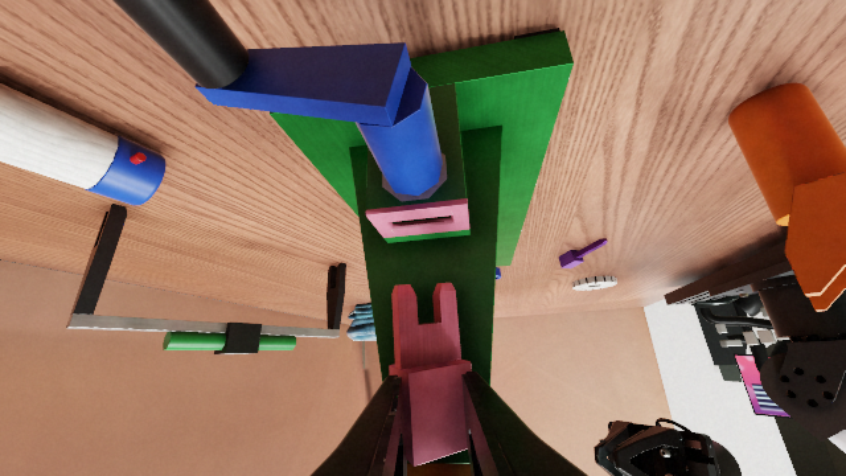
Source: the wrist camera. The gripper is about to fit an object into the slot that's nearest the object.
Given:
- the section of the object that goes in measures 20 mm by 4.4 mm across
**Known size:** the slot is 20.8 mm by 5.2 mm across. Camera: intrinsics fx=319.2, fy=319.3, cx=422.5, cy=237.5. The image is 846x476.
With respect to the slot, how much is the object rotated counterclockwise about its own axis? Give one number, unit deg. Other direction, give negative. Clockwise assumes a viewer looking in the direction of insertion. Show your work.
Across its leading end, its midline runs from (394, 285) to (450, 282)
Matched to the slot, that would run from (393, 286) to (455, 281)
So it's rolled about 36° clockwise
Final answer: -36
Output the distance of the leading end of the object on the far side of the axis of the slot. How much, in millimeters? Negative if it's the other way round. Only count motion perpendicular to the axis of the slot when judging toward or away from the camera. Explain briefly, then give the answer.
Leading end at (424, 283), slot at (420, 223)
Gap along the axis ≈ 21.1 mm
Pushed straight in, it lands at (421, 220)
Its miss has a component of 2.1 px to the near side
Scale that way ≈ 1.23 px/mm
Offset = 2.1 / 1.23 = 1.7 mm
Final answer: -1.7
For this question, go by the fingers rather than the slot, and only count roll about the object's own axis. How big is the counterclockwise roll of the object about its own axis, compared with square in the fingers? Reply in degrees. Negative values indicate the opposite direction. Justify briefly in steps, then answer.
Across its leading end, its midline runs from (394, 285) to (450, 282)
Square in the fingers, that would run from (392, 286) to (455, 281)
So it's rolled about 28° clockwise
Final answer: -28
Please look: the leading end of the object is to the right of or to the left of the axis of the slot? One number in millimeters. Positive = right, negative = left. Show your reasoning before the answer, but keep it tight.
Leading end at (424, 283), slot at (420, 223)
Gap along the axis ≈ 21.1 mm
Pushed straight in, it lands at (421, 220)
Its miss has a component of 0.5 px right
Scale that way ≈ 3.01 px/mm
Offset = 0.5 / 3.01 = 0.2 mm
Final answer: 0.2
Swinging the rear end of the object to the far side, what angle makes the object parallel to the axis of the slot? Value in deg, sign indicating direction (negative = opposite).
-10
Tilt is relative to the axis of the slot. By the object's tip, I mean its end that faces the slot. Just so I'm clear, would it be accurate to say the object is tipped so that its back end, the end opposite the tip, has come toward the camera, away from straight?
No
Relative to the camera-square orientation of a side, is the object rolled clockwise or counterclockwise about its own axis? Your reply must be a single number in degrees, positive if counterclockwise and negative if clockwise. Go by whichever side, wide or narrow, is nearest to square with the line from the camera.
-28
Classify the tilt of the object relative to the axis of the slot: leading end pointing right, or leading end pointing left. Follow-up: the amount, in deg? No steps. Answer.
1 deg left
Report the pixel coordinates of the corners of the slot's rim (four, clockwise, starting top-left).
(388, 223), (451, 216), (452, 223), (392, 229)
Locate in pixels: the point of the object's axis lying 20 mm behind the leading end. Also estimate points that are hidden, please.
(428, 352)
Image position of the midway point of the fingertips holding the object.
(432, 391)
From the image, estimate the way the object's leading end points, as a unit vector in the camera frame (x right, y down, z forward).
[-0.07, -0.98, 0.19]
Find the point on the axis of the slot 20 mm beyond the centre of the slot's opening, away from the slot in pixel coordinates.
(423, 281)
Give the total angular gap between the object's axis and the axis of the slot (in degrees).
10
